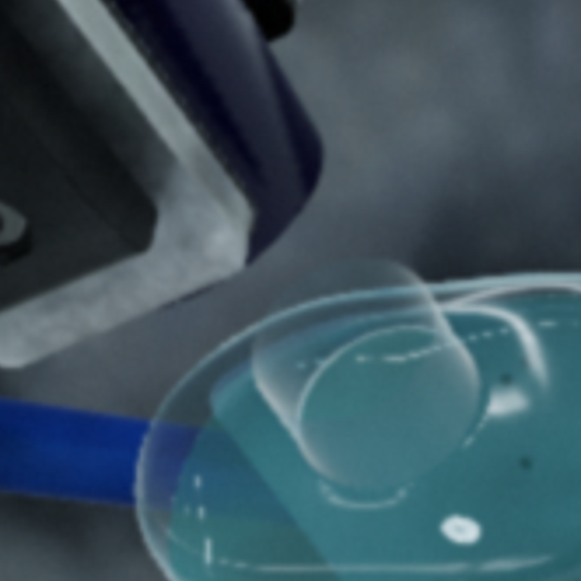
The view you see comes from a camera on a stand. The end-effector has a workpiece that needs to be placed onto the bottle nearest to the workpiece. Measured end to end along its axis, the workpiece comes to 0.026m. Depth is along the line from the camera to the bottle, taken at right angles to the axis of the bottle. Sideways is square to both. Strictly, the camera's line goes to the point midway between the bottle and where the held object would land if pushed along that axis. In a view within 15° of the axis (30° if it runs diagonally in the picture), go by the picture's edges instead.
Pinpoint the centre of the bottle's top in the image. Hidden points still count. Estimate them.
[386, 411]
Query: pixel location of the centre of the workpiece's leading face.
[190, 210]
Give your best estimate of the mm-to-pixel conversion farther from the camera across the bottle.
9.7
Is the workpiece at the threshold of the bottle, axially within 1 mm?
No
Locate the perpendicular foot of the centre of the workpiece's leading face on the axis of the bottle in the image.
[277, 243]
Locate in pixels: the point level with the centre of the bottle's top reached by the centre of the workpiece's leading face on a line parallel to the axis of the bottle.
[304, 377]
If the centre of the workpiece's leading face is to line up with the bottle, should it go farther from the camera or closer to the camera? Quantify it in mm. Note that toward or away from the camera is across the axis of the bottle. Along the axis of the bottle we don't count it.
Closer, 7.6 mm
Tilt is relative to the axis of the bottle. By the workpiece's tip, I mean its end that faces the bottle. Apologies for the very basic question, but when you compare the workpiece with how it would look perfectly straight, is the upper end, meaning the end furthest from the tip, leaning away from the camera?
Yes
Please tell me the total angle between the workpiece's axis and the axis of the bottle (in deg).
15°
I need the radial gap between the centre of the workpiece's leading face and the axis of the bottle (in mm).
8.6 mm
